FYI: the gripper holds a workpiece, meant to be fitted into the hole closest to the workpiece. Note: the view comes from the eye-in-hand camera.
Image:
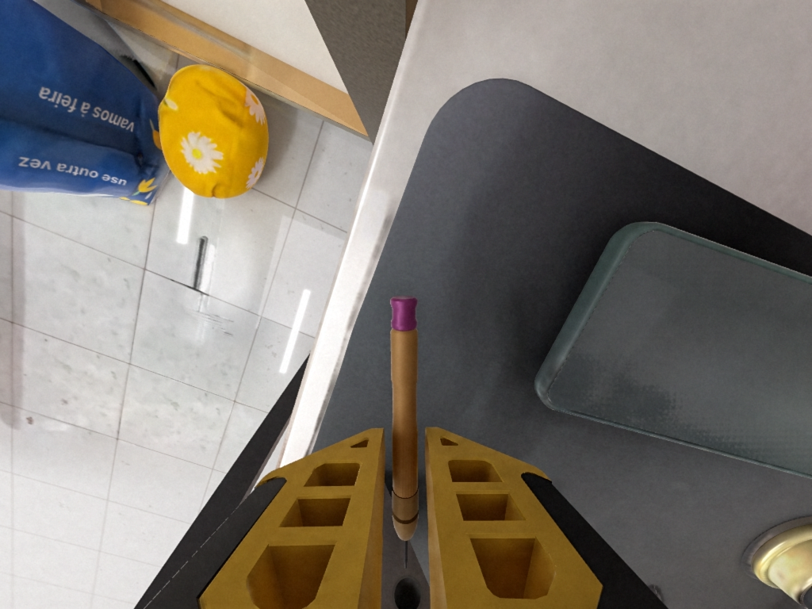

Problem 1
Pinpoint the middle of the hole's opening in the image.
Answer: (407, 594)
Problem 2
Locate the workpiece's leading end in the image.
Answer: (405, 567)
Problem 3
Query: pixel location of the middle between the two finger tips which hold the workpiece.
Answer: (405, 437)
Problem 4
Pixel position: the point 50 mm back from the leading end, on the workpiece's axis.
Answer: (404, 441)
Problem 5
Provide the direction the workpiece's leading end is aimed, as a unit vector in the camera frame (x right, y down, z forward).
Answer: [0.01, 0.98, 0.18]
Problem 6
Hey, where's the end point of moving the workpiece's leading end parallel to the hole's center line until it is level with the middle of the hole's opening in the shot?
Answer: (406, 592)
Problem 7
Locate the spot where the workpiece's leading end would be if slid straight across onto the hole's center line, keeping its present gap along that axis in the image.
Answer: (407, 569)
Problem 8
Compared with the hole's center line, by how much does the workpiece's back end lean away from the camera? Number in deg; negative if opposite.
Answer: 8.0
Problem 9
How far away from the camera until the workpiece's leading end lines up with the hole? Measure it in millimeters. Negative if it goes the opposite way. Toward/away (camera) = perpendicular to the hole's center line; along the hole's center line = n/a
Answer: -0.6
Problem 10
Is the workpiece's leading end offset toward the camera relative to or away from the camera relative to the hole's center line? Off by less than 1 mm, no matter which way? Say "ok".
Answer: ok
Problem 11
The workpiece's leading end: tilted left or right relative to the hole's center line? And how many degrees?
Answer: left, 0.4°
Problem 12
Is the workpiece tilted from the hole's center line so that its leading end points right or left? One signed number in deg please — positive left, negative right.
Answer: 0.4
